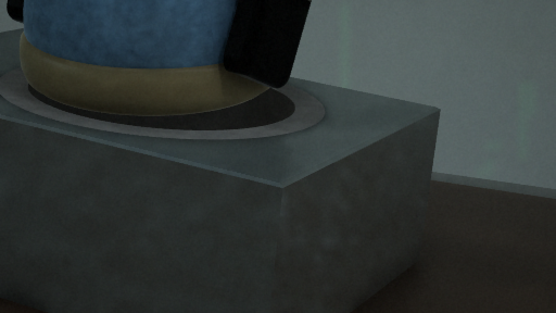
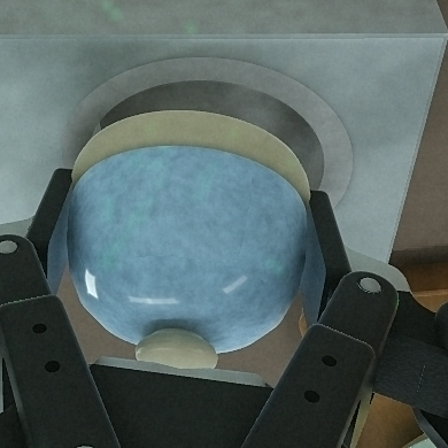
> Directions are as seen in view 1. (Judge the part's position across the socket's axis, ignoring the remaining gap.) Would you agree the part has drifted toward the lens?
No

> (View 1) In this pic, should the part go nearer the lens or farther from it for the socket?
Nearer

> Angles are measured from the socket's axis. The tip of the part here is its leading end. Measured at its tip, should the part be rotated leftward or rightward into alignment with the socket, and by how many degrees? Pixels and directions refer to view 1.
Leftward, 5°

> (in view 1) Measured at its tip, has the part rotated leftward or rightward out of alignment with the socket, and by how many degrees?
Rightward, 5°

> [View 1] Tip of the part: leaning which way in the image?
Right

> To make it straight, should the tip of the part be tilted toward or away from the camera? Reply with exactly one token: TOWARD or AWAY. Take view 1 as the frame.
TOWARD

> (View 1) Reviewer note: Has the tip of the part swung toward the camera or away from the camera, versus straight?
The tip has swung 5° away from the camera.

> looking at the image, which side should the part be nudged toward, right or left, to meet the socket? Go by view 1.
right

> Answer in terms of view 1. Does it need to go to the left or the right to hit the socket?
right

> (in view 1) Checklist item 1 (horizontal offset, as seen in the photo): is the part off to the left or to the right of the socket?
Left
